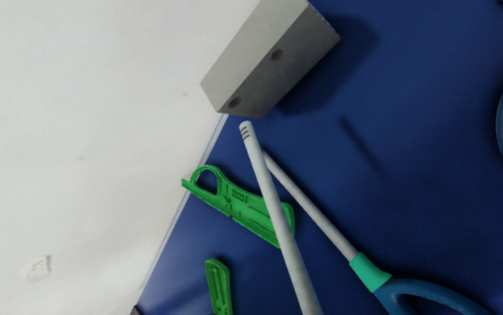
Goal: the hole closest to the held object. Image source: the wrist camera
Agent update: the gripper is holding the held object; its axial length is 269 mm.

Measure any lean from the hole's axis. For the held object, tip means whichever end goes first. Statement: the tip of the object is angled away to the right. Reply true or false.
true

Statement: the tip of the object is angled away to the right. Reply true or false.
true

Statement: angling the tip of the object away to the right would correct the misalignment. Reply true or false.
false

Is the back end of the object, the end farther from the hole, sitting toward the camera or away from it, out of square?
Toward the camera

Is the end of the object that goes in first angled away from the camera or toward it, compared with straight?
away

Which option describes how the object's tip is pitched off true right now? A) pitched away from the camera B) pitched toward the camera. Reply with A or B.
A

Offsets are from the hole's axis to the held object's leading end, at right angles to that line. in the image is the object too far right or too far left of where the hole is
too far left

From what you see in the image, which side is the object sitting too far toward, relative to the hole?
The left

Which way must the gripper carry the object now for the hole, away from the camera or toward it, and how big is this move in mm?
Away from the camera, 5.3 mm.

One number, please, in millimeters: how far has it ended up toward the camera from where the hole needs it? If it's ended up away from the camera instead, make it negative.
+5.3 mm
